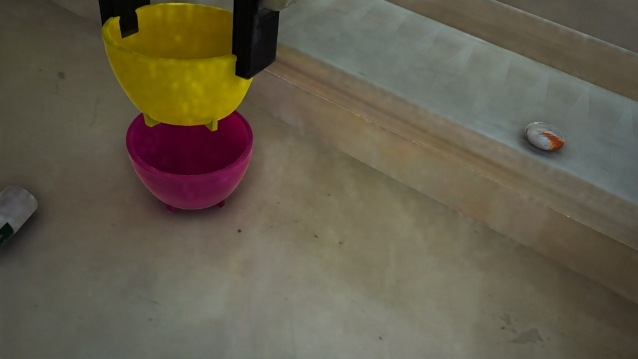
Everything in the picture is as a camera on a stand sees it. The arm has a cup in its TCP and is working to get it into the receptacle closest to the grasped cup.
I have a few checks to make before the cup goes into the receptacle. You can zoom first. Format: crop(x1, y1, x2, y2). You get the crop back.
crop(50, 20, 300, 270)
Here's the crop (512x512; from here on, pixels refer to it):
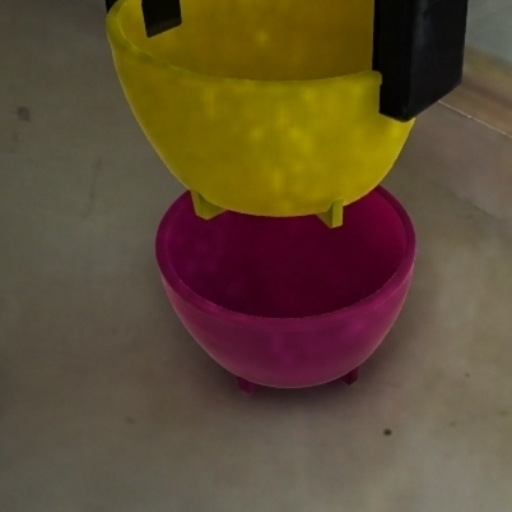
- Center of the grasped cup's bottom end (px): (284, 177)
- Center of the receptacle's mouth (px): (289, 234)
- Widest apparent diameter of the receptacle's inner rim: 241 px
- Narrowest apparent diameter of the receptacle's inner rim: 153 px
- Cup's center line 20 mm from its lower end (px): (279, 89)
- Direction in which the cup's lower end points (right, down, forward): [-0.12, 0.78, 0.61]
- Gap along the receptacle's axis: 23 mm
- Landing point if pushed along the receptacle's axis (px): (289, 259)

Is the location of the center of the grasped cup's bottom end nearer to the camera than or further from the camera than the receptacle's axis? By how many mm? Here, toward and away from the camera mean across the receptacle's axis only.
9 mm nearer

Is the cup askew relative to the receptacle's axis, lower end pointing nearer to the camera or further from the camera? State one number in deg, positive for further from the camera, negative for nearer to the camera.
-7

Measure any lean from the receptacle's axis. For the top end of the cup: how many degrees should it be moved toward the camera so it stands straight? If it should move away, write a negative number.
+7°
